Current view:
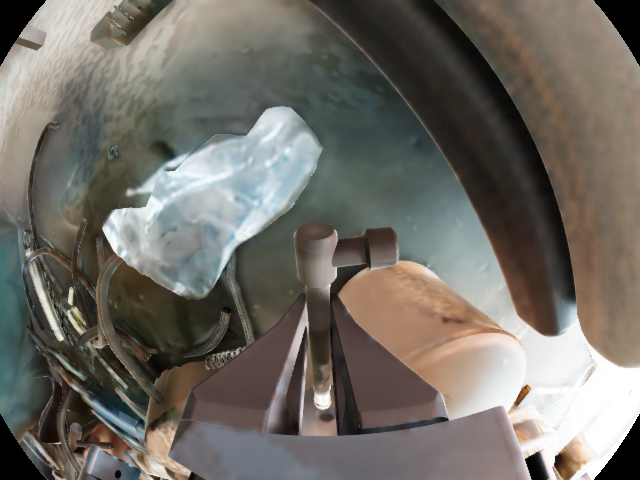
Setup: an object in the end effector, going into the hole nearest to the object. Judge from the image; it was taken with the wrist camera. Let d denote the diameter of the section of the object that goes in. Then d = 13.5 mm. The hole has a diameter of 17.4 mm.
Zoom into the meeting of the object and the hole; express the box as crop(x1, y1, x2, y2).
crop(270, 340, 370, 440)
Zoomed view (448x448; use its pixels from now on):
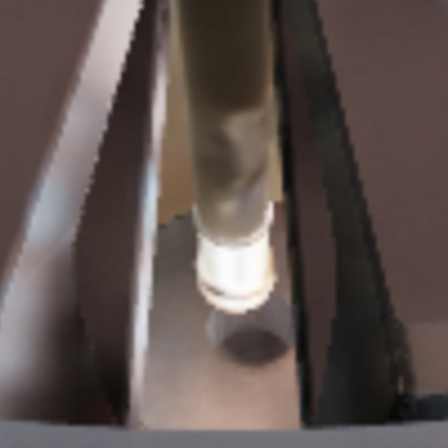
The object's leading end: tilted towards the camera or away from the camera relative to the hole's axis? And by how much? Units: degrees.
0°
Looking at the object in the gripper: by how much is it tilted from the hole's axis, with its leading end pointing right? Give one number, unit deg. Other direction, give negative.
0
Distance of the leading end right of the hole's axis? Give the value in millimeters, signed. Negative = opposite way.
-3.0
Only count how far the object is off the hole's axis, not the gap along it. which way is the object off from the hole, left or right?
left
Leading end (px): (236, 281)
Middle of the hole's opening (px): (252, 327)
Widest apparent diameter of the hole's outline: 90 px
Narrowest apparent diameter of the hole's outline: 78 px
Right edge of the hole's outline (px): (297, 326)
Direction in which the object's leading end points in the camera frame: [0.03, 0.86, 0.51]
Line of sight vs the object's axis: 22°
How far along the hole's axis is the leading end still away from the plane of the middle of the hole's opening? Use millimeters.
Unclear at this size: about 20 to 45 mm. A closer look would settle it.
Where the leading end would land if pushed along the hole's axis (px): (237, 327)
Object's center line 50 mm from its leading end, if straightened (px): (232, 155)
